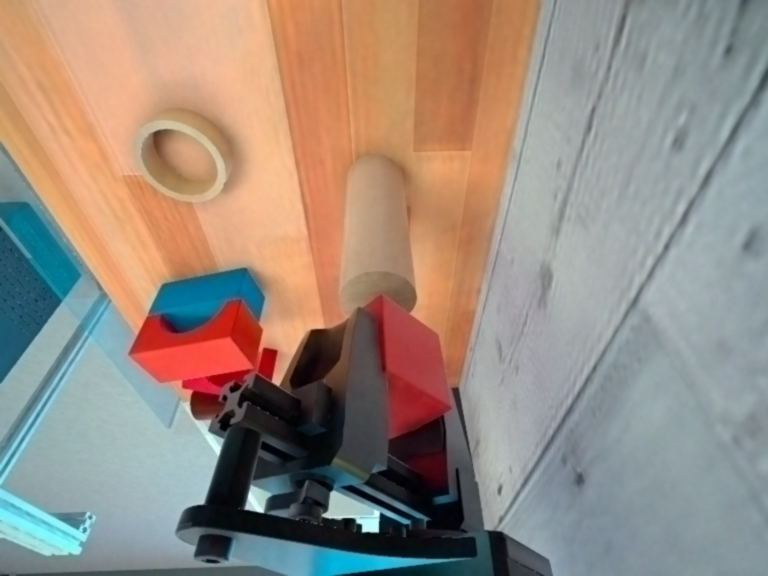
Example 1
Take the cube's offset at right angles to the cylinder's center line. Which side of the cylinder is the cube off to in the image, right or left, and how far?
Right, 0.7 mm
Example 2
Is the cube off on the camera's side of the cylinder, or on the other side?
the other side
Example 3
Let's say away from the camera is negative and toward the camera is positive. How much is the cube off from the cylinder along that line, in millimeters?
-3.5 mm
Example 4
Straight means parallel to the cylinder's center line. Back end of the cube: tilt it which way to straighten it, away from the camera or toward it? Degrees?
Away from the camera, 2°
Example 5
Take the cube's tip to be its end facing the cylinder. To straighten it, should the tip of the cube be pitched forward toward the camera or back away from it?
The tip should be pitched forward toward the camera.
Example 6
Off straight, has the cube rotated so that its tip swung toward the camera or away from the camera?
Away from the camera
